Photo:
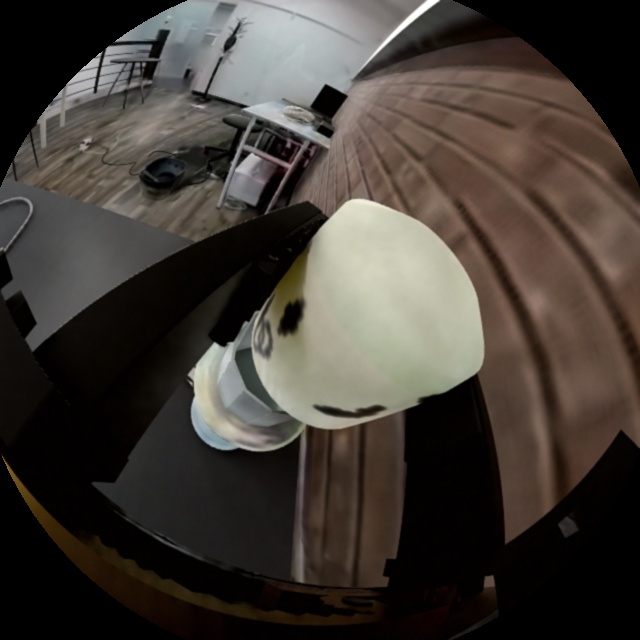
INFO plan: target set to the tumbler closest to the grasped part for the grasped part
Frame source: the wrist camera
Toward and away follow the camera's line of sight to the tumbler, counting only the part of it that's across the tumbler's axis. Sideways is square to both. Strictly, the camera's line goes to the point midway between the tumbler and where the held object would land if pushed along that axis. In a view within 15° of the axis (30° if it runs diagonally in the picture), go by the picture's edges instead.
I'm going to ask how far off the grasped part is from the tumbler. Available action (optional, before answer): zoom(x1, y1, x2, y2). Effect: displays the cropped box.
zoom(190, 120, 550, 480)
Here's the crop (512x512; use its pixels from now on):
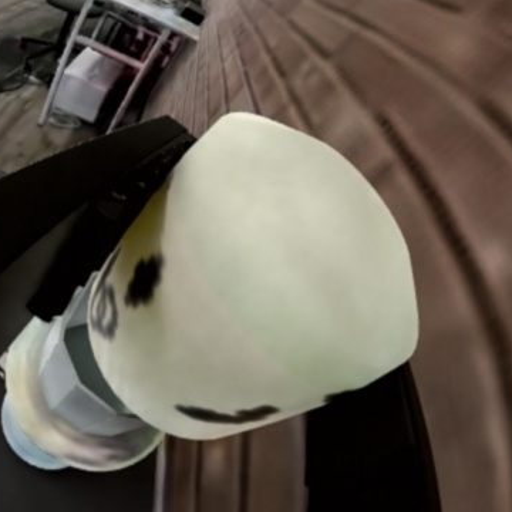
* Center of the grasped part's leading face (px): x=194, y=329
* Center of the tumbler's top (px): x=141, y=338
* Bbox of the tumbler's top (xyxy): [60, 266, 210, 420]
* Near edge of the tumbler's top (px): x=78, y=384
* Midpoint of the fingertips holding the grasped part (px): x=262, y=260
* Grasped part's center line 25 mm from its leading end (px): x=248, y=289
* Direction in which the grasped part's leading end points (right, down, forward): [-0.50, 0.48, 0.72]
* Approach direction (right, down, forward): [-0.50, 0.47, 0.72]

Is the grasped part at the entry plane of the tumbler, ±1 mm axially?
No
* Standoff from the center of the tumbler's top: 23.1 mm
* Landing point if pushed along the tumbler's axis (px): x=160, y=353

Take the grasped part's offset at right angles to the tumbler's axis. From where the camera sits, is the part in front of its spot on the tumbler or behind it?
behind
